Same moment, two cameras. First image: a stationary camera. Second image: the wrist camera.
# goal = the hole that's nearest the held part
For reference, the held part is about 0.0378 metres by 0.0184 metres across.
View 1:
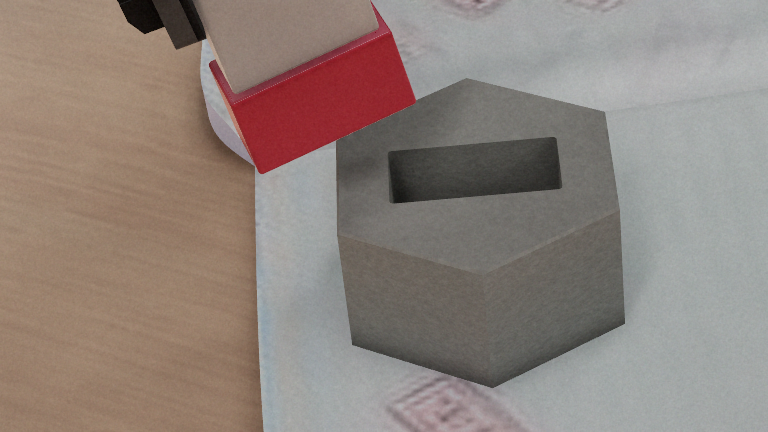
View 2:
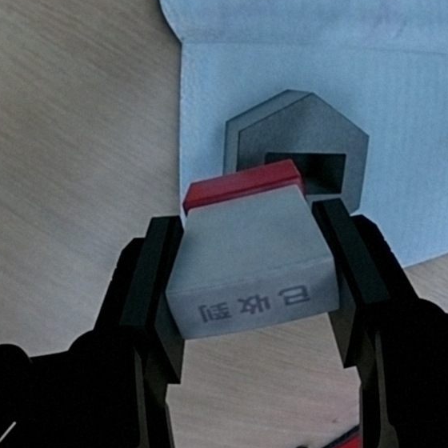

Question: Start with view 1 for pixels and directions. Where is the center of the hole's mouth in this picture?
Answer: x=473, y=169
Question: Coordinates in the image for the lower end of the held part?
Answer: x=326, y=118
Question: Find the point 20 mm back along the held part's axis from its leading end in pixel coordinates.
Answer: x=299, y=49
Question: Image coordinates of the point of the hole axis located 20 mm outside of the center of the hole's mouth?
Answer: x=467, y=98
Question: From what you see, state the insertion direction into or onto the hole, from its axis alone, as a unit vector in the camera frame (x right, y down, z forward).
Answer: [0.09, 0.77, 0.63]
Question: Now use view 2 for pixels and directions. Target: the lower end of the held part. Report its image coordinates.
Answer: x=245, y=194
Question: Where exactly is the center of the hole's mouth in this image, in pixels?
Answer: x=305, y=174
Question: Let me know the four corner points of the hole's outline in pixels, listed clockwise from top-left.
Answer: x=265, y=152, x=346, y=153, x=341, y=193, x=261, y=195
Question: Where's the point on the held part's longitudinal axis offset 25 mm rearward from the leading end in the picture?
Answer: x=248, y=222
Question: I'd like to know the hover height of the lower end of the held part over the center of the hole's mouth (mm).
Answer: 20
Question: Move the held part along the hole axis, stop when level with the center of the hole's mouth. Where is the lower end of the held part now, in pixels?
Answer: x=235, y=179
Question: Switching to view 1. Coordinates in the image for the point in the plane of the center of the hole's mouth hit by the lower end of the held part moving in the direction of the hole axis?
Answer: x=336, y=188
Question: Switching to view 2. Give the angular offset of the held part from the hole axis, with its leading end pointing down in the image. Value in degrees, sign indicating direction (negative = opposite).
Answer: -1
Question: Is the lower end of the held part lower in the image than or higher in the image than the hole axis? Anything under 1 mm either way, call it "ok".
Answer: ok
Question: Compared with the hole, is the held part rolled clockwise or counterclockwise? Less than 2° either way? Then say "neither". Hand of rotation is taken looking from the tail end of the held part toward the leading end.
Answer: counterclockwise
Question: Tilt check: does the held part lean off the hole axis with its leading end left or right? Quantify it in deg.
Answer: 11° right
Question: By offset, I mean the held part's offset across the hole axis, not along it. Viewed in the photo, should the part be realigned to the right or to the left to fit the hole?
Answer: Right
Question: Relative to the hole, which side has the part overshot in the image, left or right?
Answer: Left
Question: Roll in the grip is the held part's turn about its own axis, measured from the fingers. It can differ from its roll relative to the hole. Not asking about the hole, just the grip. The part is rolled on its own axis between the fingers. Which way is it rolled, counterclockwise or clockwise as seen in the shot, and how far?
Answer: Counterclockwise, 8°
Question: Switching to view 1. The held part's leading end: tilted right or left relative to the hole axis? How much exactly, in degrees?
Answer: 11° right
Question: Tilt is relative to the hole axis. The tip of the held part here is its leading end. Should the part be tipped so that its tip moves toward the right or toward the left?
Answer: Its tip should move toward the left.
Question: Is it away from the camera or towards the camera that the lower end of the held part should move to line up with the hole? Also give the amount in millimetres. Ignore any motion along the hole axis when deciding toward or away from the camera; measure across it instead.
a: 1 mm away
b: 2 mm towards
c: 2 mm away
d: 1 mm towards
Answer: a
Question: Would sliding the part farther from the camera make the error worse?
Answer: No
